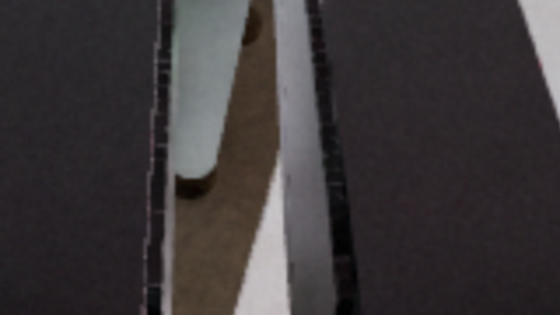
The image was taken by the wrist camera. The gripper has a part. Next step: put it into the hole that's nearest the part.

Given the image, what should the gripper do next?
Swing the part's tail end 15.4° away from the camera, pivoting on its leading end. Then push it straight in.
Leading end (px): [192, 156]
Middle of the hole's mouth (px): [188, 173]
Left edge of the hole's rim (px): [159, 170]
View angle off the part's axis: 13.7°
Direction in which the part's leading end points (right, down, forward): [-0.02, 0.21, 0.98]
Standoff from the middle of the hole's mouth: 6.3 mm
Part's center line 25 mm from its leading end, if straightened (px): [200, 72]
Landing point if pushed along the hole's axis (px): [190, 174]
